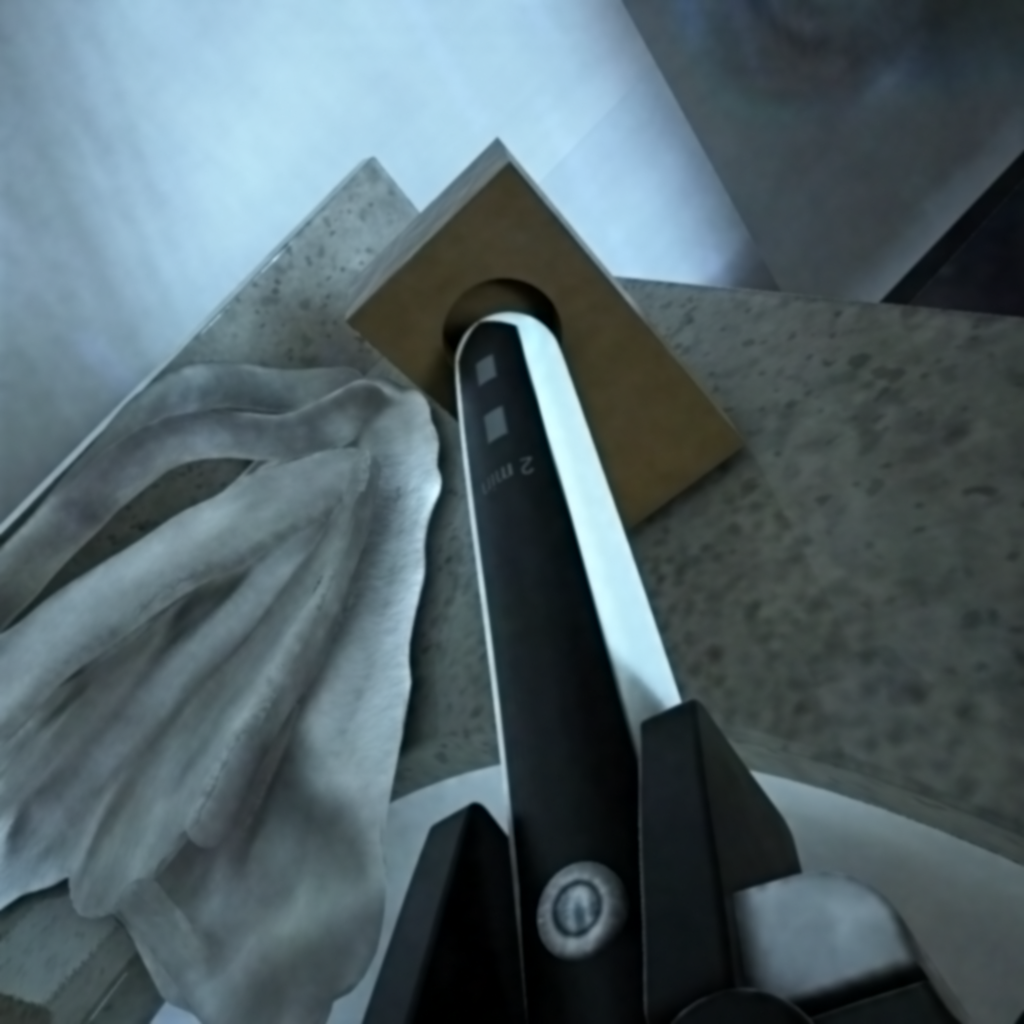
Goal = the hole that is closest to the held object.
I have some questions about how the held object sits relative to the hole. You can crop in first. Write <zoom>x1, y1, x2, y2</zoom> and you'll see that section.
<zoom>240, 110, 740, 610</zoom>
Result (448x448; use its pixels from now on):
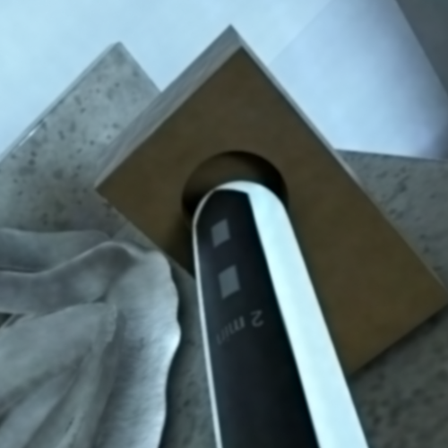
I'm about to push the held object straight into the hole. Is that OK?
No. Tilt the held object's back end 5° closer to the camera, pivoting on its leading end. Move the held object 1.6 mm closer to the camera. Then guide it straight in.
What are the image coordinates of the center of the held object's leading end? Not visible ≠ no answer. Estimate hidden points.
(239, 220)
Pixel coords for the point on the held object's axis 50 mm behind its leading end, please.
(266, 347)
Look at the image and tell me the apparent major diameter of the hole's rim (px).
108 px
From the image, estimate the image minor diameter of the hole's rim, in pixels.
101 px
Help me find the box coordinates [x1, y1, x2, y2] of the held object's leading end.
[193, 179, 283, 259]
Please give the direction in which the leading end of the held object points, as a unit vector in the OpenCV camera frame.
[-0.11, -0.65, 0.75]
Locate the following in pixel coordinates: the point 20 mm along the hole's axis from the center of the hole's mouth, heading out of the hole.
(244, 238)
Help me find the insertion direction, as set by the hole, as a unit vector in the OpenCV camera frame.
[-0.12, -0.58, 0.80]
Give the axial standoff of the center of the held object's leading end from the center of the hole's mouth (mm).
6.9 mm
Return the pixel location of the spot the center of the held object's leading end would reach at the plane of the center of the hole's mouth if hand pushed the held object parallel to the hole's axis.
(236, 209)
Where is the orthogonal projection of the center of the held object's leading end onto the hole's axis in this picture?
(238, 214)
